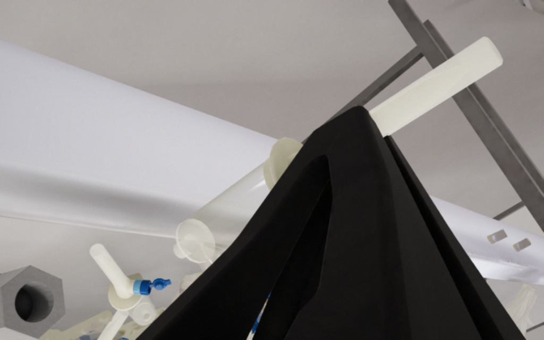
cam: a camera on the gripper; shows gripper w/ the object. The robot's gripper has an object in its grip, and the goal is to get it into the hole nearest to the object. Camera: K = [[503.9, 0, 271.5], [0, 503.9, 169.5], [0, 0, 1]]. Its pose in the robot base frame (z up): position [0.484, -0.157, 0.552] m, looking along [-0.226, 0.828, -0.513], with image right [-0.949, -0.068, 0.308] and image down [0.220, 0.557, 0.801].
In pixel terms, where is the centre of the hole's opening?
(34, 301)
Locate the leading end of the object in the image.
(180, 250)
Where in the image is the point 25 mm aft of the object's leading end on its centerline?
(236, 214)
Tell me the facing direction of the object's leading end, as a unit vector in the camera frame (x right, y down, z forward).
[-0.69, 0.47, 0.56]
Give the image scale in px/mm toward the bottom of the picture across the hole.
2.7
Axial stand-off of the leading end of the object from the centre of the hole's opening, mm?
79.5 mm
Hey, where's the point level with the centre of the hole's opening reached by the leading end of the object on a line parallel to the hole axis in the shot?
(36, 285)
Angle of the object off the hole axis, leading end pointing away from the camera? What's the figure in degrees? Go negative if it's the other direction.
2.8
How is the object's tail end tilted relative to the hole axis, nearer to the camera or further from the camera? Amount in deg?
2.8 degrees nearer
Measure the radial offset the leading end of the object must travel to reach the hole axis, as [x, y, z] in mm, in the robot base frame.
[1.3, 1.3, 5.5]
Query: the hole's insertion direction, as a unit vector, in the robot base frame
[0.68, 0.66, -0.32]
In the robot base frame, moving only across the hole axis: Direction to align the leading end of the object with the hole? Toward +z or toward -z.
+z
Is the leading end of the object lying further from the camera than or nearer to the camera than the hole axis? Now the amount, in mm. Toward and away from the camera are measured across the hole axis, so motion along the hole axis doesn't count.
1.6 mm further
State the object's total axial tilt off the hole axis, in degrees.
13.2
